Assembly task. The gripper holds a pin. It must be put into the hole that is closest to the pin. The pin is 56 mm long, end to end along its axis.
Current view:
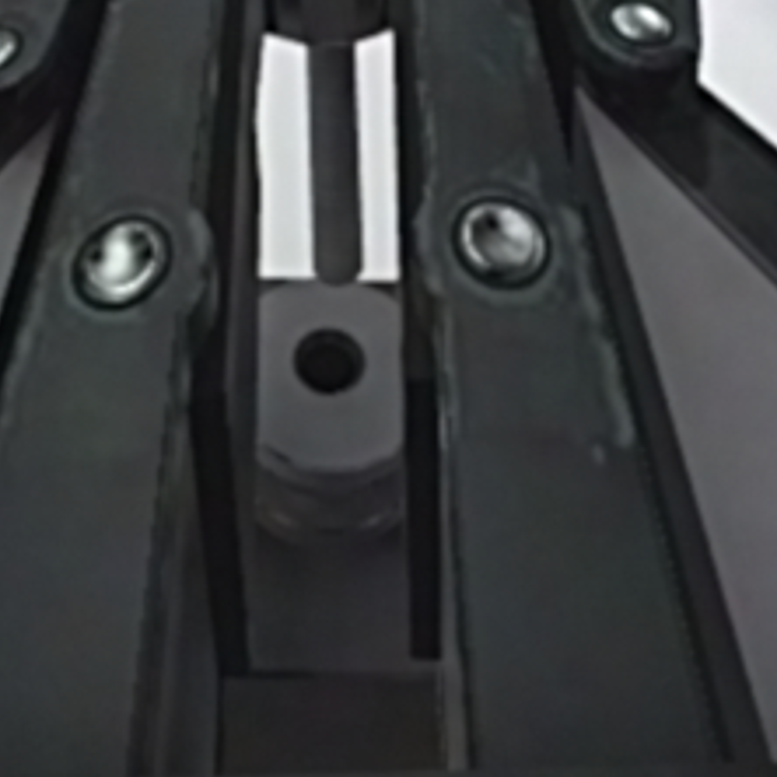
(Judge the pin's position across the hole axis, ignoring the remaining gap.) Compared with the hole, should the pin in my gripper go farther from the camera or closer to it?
It should go farther from the camera.

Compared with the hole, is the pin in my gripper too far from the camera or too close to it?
It's too close to the camera.
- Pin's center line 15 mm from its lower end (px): (333, 130)
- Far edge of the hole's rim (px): (330, 332)
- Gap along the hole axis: 13 mm
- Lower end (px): (338, 275)
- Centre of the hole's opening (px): (329, 360)

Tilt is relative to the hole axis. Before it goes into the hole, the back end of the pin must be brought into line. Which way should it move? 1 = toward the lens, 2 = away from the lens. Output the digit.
1

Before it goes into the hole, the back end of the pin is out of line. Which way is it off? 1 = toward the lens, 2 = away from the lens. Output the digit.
2
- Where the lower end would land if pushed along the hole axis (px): (332, 383)
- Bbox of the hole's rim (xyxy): [297, 332, 360, 390]
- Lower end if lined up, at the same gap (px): (335, 255)

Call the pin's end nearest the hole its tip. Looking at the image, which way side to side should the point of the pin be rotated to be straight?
Left

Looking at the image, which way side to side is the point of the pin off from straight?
Right
